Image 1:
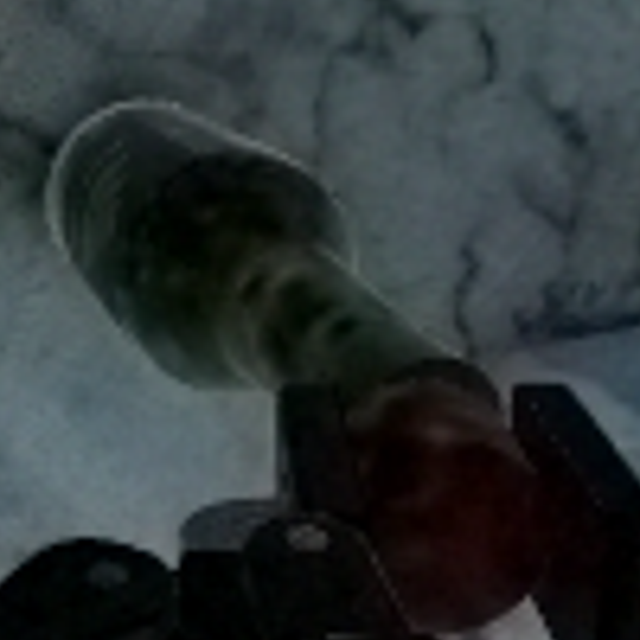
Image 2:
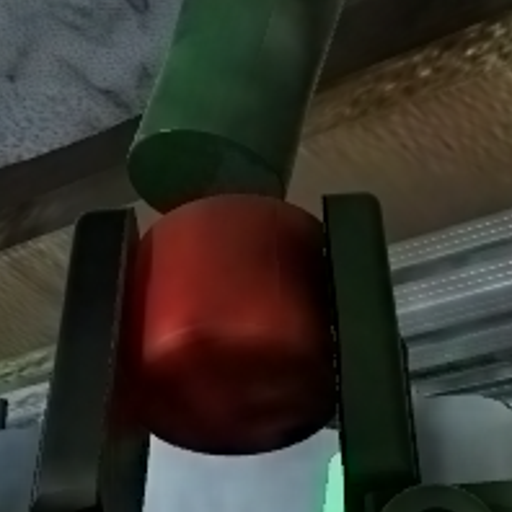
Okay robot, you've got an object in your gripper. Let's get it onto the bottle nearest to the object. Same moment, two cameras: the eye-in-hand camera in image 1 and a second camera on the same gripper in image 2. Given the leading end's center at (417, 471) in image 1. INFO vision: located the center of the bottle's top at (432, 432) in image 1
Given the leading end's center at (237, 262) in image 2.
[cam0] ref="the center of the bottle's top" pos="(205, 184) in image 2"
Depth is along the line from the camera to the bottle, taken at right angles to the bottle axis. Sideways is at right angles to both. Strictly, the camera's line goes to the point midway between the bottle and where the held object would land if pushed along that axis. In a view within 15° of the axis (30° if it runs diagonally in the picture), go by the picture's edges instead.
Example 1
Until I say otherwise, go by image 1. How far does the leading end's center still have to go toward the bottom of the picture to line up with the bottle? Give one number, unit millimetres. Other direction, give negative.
-5.0
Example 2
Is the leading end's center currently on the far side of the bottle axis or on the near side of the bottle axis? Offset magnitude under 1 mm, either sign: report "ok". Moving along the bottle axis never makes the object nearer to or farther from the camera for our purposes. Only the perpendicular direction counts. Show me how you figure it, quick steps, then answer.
Image 1: leading end at (417, 471), bottle at (432, 432)
Image 2: leading end at (237, 262), bottle at (205, 184)
Let g be the gap along the axis, d the offset away from image 1's camera, and s the offset downward in image 1
s ≈ 5.0 mm
In image 1 it looks 1.6 mm out along the axis: 0.54 g + 0.84 d - 0.02 s = 1.6
In image 2 it looks 7.7 mm out along the axis: 0.81 g - 0.25 d - 0.52 s = 7.7
Solving: g = 11.1 mm, d = -5.1 mm
Final answer: Near side
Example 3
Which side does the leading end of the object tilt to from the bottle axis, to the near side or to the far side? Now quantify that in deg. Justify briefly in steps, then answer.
Leading end at (417, 471)
10 mm back along its center line: (432, 509)
If it were straight, that would be at (452, 502)
The difference has a component of 9.5 px to the near side
At about 7.18 px/mm, that's 9.5 / 7.18 = 1.3 mm
Its tail end leans asin(1.3 / 10) = 7° that way, so its leading end points to the far side
Final answer: 7° to the far side
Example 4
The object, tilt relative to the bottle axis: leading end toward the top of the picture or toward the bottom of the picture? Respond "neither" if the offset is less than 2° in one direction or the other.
Up
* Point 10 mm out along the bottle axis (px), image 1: (465, 459)
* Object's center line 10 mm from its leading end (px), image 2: (238, 333)
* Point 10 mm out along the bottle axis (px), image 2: (184, 248)
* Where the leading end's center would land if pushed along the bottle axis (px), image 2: (257, 189)
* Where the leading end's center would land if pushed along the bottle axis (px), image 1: (383, 440)
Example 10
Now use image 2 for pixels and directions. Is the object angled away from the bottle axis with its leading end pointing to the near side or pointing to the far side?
Far side
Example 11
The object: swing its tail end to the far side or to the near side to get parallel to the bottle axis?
Far side
